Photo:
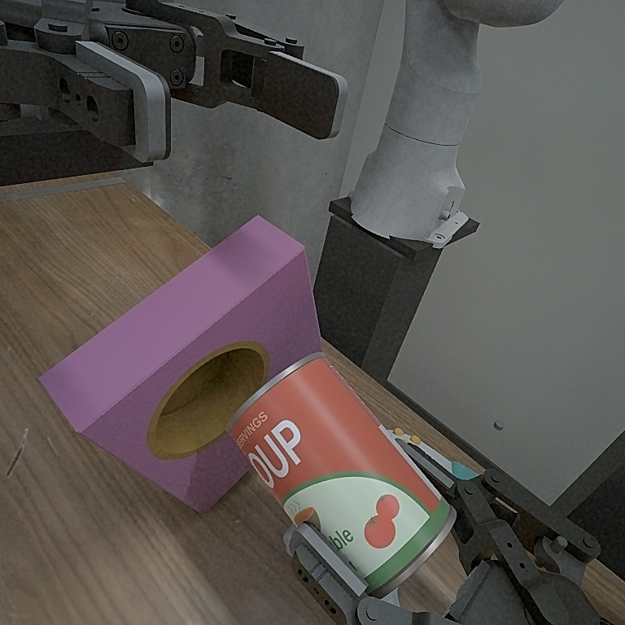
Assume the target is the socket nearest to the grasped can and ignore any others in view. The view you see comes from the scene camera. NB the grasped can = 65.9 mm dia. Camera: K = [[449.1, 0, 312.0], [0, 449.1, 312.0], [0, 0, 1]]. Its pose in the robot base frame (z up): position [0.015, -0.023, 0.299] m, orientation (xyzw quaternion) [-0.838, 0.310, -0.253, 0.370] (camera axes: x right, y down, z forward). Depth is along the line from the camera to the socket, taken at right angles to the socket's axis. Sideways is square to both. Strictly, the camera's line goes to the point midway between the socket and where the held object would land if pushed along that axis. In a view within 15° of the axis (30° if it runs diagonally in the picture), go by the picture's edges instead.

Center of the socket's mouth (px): [214, 401]
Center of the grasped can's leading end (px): [276, 392]
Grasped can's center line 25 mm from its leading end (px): [305, 428]
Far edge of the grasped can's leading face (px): [283, 400]
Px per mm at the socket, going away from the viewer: 1.0
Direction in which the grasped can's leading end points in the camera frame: [-0.63, -0.73, 0.28]
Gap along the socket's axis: 14 mm
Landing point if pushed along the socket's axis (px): [259, 376]
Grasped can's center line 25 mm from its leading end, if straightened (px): [308, 421]

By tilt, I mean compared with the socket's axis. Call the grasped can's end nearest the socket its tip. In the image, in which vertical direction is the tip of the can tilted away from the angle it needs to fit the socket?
Up

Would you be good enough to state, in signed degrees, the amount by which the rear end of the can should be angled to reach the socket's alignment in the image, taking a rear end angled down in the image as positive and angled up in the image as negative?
-8°

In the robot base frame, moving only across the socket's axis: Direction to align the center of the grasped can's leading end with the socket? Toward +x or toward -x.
-x

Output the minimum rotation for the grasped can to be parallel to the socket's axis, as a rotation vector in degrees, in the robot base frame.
[-16, 0, 0]

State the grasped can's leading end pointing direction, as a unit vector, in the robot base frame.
[0.00, 0.96, 0.28]

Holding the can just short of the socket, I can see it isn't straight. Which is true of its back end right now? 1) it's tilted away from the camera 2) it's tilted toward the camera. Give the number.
1

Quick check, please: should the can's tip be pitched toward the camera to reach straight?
No

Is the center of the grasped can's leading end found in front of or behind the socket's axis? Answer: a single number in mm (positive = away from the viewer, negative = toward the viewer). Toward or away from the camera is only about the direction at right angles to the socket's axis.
16
